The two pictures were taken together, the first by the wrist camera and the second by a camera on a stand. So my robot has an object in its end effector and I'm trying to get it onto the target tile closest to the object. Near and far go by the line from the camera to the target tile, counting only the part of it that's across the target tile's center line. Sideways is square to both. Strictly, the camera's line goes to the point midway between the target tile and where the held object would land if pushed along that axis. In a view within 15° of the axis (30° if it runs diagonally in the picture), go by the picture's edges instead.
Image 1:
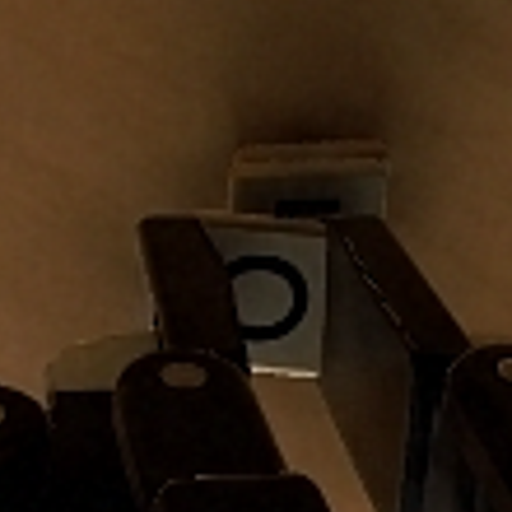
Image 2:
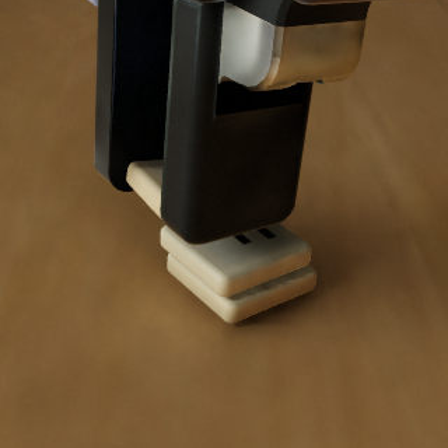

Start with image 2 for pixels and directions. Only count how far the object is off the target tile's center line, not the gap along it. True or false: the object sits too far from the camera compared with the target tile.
True
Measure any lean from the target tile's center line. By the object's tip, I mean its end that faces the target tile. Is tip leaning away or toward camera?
toward
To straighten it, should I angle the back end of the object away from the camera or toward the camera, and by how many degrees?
Toward the camera, 6.9 degrees
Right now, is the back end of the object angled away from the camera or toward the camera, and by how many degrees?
Away from the camera, 6.9 degrees
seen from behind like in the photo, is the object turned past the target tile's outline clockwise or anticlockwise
clockwise
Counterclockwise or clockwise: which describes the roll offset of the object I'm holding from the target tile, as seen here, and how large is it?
Clockwise, 8.6°.
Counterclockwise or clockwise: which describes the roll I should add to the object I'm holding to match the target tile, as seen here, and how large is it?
Counterclockwise, 8.6°.
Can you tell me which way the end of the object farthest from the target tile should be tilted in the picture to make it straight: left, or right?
Left
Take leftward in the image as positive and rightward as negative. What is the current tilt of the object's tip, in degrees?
6.9°
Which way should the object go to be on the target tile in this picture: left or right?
right
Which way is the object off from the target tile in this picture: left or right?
left
